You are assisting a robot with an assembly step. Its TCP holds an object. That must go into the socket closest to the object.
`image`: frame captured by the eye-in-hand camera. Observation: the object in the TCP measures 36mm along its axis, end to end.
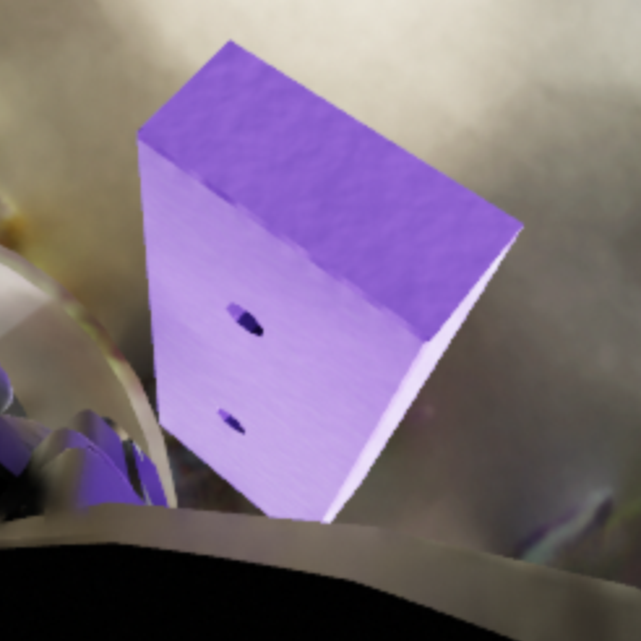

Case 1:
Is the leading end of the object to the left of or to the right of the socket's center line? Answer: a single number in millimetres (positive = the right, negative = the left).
-4
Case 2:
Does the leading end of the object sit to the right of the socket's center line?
No
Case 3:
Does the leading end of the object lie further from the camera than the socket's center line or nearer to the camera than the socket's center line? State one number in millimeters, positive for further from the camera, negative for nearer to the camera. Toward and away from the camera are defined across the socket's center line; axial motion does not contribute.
+2
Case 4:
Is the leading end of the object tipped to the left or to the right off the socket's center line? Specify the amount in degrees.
2° left
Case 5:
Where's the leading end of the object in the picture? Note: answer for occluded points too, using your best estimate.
(114, 428)
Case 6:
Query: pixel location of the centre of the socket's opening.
(244, 319)
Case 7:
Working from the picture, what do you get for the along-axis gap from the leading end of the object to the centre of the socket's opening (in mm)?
27
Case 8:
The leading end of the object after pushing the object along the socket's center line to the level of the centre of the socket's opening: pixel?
(224, 306)
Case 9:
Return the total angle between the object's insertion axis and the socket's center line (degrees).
8
